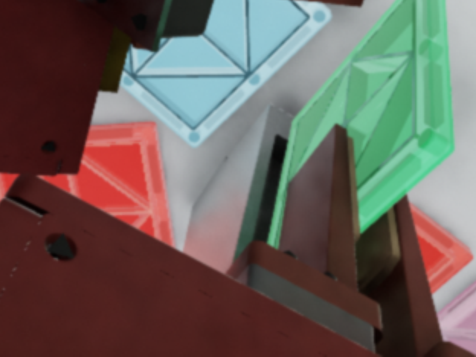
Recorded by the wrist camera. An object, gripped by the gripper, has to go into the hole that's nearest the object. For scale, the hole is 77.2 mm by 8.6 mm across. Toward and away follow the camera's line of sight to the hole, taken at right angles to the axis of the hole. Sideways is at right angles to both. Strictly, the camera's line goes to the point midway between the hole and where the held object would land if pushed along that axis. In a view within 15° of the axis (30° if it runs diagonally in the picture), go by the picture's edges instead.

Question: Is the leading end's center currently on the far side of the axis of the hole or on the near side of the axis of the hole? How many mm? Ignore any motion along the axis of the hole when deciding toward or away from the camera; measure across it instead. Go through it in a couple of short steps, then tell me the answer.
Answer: Leading end at (284, 203), hole at (271, 216)
Gap along the axis ≈ 3.0 mm
Pushed straight in, it lands at (279, 209)
Its miss has a component of 11.0 px to the far side
Scale that way ≈ 2.09 px/mm
Offset = 11.0 / 2.09 = 5.3 mm
Final answer: 5.3 mm to the far side
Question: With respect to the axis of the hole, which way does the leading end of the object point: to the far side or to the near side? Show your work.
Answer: If it were straight, the object would be seen about 51° from end-on
It's seen about 47° from end-on
Its rear end leans 51 - 47 = 4° to the near side, so its leading end points to the far side
Final answer: far side
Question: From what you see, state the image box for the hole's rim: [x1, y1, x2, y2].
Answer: [236, 133, 296, 328]
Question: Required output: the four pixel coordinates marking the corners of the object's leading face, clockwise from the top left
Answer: (291, 121), (306, 130), (274, 309), (255, 299)
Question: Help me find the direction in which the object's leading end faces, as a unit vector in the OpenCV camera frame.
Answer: [-0.43, 0.65, 0.62]
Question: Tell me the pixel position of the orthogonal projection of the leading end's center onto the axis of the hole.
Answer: (276, 211)
